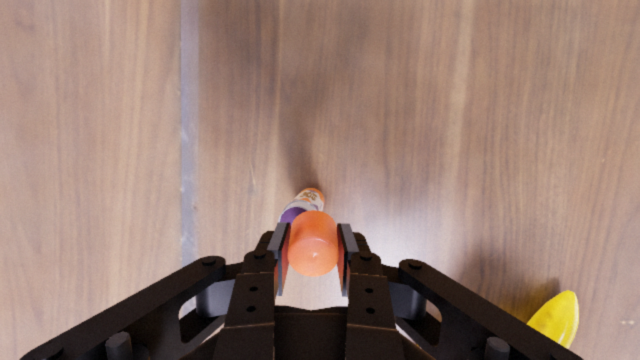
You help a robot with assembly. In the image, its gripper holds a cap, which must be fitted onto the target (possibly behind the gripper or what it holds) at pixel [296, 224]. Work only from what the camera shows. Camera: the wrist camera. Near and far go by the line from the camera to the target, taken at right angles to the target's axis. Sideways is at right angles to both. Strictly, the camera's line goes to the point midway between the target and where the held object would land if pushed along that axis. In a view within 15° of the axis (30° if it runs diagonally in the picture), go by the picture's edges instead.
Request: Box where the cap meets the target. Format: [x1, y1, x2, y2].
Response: [270, 190, 390, 310]
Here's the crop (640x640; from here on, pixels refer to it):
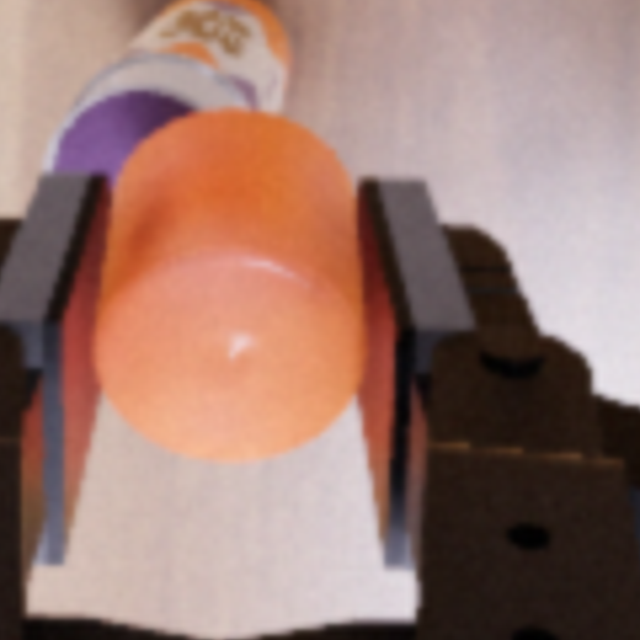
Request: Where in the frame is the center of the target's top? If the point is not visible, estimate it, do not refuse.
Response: (140, 182)
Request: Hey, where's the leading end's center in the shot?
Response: (234, 213)
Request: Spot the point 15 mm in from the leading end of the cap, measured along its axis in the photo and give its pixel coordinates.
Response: (231, 298)
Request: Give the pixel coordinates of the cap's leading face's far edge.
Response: (181, 302)
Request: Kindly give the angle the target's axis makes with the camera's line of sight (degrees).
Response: 16°
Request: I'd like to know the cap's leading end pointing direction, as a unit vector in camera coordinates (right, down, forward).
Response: [0.00, -0.41, 0.91]
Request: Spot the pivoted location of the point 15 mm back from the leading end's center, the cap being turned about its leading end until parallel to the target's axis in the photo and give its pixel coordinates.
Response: (220, 252)
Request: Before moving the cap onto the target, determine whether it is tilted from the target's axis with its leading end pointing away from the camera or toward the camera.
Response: Toward
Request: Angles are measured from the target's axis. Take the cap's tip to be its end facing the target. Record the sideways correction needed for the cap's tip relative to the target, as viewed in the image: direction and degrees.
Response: Right, 12°
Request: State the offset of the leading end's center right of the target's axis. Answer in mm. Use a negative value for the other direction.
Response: 11
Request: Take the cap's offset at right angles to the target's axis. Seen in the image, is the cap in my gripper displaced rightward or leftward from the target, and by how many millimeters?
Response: Rightward, 11 mm
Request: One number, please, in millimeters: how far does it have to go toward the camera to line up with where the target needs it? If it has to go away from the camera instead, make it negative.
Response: -7 mm
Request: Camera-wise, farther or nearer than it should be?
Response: Nearer
